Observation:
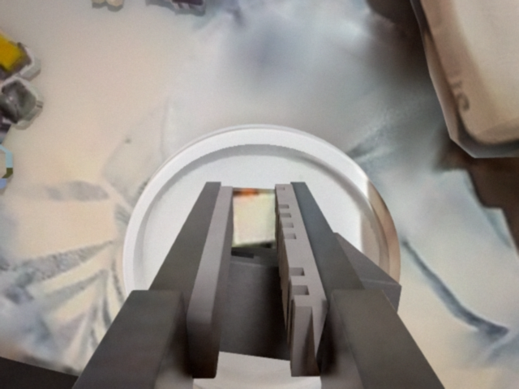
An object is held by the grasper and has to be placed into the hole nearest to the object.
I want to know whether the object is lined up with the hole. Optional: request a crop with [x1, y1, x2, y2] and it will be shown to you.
[190, 150, 340, 300]
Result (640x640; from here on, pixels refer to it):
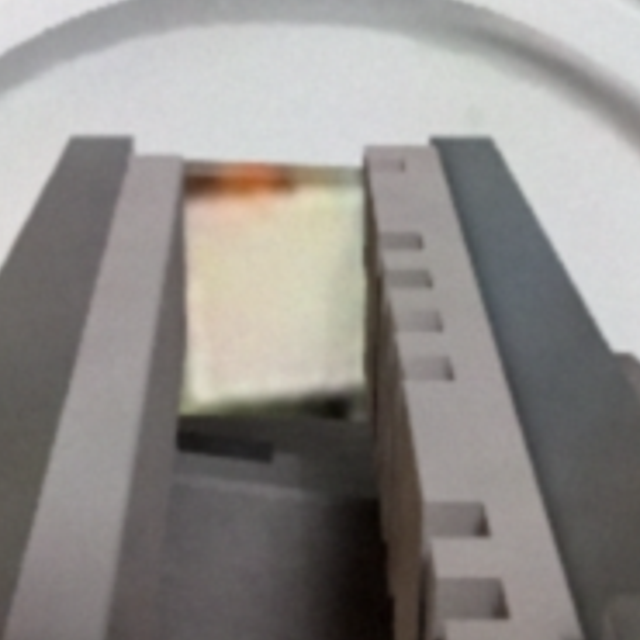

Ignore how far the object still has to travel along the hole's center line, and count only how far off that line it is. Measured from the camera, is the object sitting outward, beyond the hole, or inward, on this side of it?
Inward

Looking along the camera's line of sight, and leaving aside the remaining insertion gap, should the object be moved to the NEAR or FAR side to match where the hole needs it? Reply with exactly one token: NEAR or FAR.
FAR

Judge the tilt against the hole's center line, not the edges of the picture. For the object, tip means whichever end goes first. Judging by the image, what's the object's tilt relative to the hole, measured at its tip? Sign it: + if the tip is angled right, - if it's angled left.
5°

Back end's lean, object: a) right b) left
b

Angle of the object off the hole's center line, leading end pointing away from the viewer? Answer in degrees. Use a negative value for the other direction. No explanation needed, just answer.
9

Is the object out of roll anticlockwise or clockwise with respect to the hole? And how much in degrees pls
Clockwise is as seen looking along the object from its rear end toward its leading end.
anticlockwise, 3 deg

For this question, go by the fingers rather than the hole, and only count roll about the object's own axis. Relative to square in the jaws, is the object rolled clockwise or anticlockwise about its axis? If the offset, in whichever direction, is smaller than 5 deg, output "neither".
neither

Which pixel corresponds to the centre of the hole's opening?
(171, 439)

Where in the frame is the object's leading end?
(275, 404)

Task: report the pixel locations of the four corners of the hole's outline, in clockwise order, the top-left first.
(77, 417), (273, 443), (271, 463), (63, 435)

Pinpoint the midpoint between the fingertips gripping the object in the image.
(281, 237)

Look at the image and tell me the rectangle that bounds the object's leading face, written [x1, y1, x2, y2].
[174, 388, 376, 421]

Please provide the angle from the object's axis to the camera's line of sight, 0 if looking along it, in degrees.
68 deg

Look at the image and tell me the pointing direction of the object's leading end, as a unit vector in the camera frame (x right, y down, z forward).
[-0.05, 0.97, 0.23]

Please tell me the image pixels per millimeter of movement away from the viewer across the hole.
4.3

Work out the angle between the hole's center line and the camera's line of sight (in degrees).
75 deg

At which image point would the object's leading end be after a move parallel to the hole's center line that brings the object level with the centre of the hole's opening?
(267, 463)
